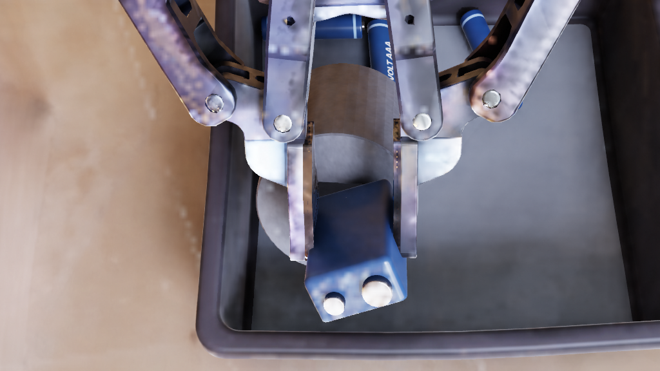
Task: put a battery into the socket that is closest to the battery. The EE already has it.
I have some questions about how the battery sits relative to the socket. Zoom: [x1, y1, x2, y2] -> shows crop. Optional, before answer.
[260, 90, 490, 320]
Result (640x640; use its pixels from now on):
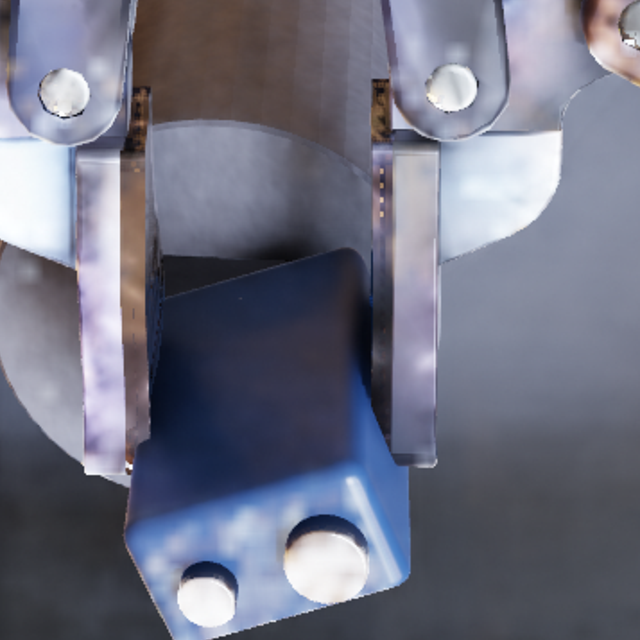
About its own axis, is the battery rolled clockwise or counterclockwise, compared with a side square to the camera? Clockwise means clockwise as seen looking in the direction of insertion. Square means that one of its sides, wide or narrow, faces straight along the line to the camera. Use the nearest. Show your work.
Across its leading end, its midline runs from [177, 353] to [383, 295]
Square to the camera, that would run from [171, 319] to [389, 329]
So it's rolled about 21° counterclockwise
Final answer: Counterclockwise
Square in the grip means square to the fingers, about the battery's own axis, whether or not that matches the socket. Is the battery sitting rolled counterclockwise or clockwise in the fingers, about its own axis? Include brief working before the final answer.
Across its leading end, its midline runs from [177, 353] to [383, 295]
Square in the fingers, that would run from [171, 324] to [389, 324]
So it's rolled about 18° counterclockwise
Final answer: Counterclockwise
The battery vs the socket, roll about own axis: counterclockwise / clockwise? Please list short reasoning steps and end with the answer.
Across its leading end, its midline runs from [177, 353] to [383, 295]
Matched to the socket, that would run from [171, 321] to [389, 327]
So it's rolled about 20° counterclockwise
Final answer: Counterclockwise
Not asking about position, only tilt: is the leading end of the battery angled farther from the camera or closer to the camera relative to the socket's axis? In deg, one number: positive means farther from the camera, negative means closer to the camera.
1
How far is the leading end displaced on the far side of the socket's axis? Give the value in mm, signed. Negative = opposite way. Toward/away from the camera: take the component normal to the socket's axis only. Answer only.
-3.3
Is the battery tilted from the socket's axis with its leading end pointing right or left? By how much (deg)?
1 deg left
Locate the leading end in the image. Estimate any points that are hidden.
[280, 324]
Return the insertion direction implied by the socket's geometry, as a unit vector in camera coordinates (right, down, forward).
[0.06, -0.51, 0.86]
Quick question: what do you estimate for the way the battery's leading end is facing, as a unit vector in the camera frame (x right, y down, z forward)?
[0.05, -0.50, 0.86]
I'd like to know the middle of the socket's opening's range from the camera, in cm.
36.0 cm
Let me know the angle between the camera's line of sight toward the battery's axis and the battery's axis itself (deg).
31
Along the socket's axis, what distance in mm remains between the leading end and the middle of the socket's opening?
4.5 mm
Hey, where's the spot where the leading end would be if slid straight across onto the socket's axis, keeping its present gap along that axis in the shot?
[211, 343]
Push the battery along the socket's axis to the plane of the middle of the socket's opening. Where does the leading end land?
[281, 303]
